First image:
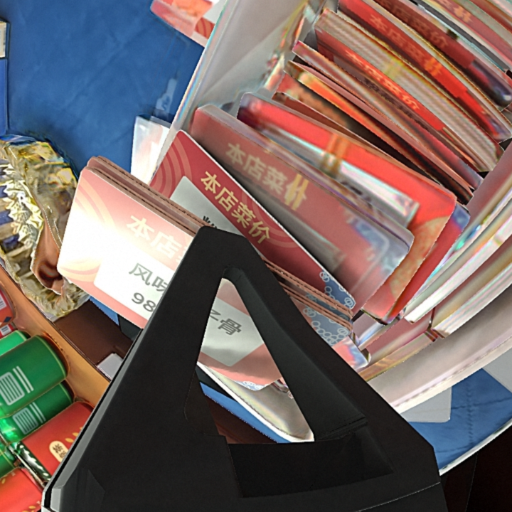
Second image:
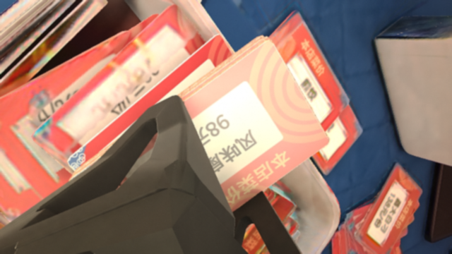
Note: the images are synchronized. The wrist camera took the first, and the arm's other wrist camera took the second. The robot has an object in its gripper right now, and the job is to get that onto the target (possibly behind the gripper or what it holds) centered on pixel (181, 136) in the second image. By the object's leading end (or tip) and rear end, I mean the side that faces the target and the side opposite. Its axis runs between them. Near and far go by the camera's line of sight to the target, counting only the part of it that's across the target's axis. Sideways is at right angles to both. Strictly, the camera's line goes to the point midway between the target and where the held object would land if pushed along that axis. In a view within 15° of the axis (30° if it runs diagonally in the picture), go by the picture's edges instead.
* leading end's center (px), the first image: x=192, y=287
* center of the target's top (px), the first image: x=228, y=255
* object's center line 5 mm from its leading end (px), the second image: x=209, y=158
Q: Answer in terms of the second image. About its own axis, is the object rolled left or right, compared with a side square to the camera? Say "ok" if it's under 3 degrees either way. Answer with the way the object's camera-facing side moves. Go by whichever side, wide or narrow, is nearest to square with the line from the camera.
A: left
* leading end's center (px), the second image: x=206, y=152
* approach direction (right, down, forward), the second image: [-0.52, -0.21, 0.83]
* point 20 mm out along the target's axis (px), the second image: x=201, y=147
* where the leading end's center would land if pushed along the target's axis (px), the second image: x=181, y=139
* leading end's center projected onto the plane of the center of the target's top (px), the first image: x=230, y=255
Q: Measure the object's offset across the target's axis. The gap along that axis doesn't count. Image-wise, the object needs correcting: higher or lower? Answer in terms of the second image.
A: Higher
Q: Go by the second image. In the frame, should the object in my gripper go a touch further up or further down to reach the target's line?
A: up
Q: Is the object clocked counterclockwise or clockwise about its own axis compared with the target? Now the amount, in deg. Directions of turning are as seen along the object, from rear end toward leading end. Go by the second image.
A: counterclockwise, 2 degrees
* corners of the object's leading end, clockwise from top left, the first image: x=98, y=151, x=356, y=311, x=260, y=376, x=66, y=258
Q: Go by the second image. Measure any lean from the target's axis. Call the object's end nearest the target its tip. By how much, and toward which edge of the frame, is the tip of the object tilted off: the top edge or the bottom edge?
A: 17° toward the top edge
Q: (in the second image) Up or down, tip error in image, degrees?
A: Up 17°
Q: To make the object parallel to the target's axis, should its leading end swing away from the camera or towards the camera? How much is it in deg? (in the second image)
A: towards, 6 degrees
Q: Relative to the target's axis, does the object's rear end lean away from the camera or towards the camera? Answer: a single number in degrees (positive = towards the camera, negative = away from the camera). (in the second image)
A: 6
